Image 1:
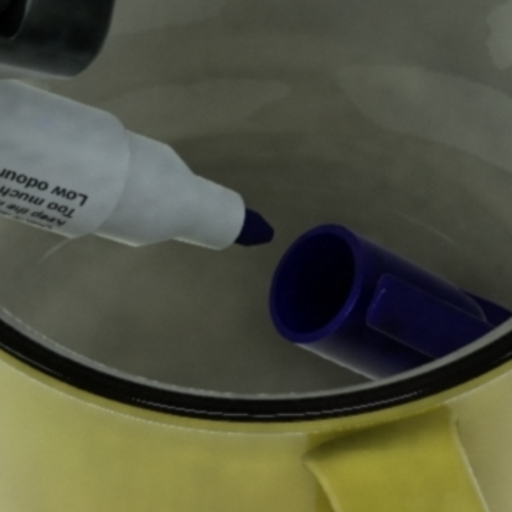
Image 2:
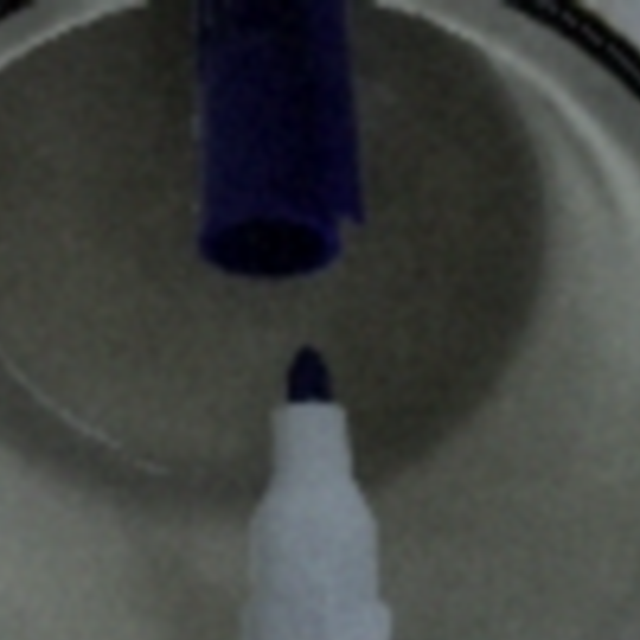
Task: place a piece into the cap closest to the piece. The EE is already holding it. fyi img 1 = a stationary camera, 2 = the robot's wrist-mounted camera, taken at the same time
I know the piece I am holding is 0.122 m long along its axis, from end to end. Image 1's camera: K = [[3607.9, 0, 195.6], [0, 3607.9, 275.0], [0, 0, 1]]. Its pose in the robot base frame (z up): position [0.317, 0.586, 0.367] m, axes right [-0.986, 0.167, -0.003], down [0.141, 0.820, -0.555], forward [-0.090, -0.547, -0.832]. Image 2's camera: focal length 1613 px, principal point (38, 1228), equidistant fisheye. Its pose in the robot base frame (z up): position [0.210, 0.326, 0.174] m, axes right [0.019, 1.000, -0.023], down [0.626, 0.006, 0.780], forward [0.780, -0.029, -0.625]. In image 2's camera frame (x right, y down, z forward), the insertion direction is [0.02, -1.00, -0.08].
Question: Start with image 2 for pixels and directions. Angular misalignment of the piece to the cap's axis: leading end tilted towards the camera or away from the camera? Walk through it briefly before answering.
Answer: If it were straight, the piece would be seen about 63° from end-on
It's seen about 70° from end-on
Its tail end leans 70 - 63 = 7° away from the camera, so its leading end points towards the camera
Answer: Towards
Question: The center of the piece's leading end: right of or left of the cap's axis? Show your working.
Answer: Leading end at (307, 346), cap at (268, 248)
Gap along the axis ≈ 15.6 mm
Pushed straight in, it lands at (303, 221)
Its miss has a component of 35.5 px right
Scale that way ≈ 9.36 px/mm
Offset = 35.5 / 9.36 = 3.8 mm
Answer: Right
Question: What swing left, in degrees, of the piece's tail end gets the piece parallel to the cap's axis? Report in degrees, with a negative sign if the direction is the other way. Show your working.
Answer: Leading end at (307, 346)
30 mm back along its center line: (316, 623)
If it were straight, that would be at (311, 614)
The difference has a component of 4.9 px right
At about 10.08 px/mm, that's 4.9 / 10.08 = 0.5 mm
Its tail end leans asin(0.5 / 30) = 1° that way, so its leading end points left
Answer: 1
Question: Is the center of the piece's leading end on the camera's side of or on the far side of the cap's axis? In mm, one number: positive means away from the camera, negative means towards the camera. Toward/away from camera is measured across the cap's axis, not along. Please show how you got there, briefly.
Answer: Image 2: leading end at (307, 346), cap at (268, 248)
Image 1: leading end at (271, 235), cap at (314, 282)
Let g be the gap along the axis, d the offset away from image 2's camera, and s the offset to the right in image 2
s ≈ 3.8 mm
In image 2 it looks 10.4 mm out along the axis: 0.86 g + 0.51 d - 0.01 s = 10.4
In image 1 it looks -2.8 mm across the axis (down is positive): 0.83 d + 0.56 s = -2.8
Solving: g = 15.7 mm, d = -5.9 mm
Answer: -5.9
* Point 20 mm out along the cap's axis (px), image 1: (204, 229)
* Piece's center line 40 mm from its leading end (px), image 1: (8, 147)
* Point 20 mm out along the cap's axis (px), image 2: (271, 406)
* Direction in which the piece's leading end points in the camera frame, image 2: [-0.01, -0.98, -0.19]
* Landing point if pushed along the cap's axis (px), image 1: (356, 278)
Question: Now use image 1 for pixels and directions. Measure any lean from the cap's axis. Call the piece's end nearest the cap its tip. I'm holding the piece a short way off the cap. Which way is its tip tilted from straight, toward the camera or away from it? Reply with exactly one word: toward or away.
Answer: toward
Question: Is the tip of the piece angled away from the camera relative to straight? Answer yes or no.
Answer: no
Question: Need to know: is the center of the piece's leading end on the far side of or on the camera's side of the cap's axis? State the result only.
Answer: Camera's side
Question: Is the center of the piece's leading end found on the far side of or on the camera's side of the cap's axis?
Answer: Camera's side
